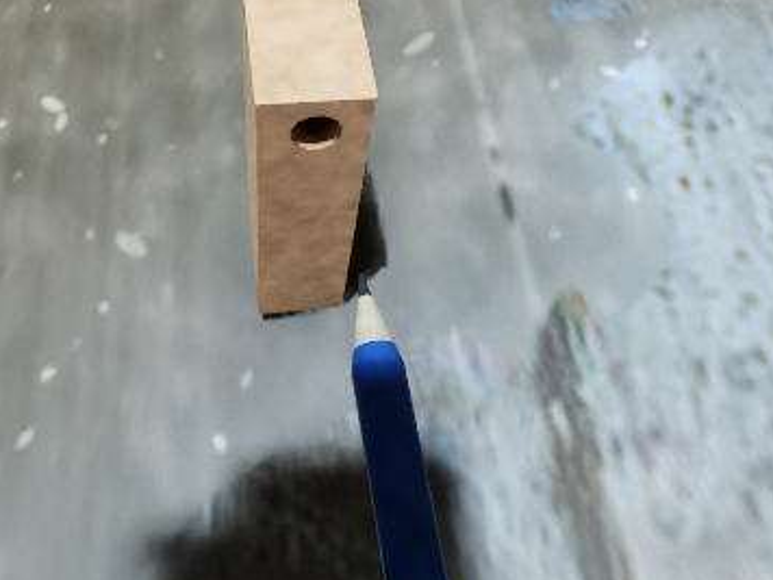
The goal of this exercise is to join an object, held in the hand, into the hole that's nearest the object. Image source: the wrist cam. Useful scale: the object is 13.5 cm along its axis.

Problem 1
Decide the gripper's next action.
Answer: Shift the object 3.3 mm left and 4.5 mm toward the camera. Then push it straight in.
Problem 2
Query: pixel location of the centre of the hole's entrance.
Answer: [316, 133]
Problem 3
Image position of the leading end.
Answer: [360, 274]
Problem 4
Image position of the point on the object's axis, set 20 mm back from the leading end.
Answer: [384, 403]
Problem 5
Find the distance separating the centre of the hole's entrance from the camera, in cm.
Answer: 13.1 cm
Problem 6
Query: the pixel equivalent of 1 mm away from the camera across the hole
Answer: 3.8
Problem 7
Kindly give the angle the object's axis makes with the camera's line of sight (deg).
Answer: 63 degrees
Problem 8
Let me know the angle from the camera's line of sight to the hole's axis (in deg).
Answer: 52 degrees
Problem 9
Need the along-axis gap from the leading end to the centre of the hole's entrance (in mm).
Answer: 24.1 mm
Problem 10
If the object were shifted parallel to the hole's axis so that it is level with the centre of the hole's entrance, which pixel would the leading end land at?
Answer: [338, 146]
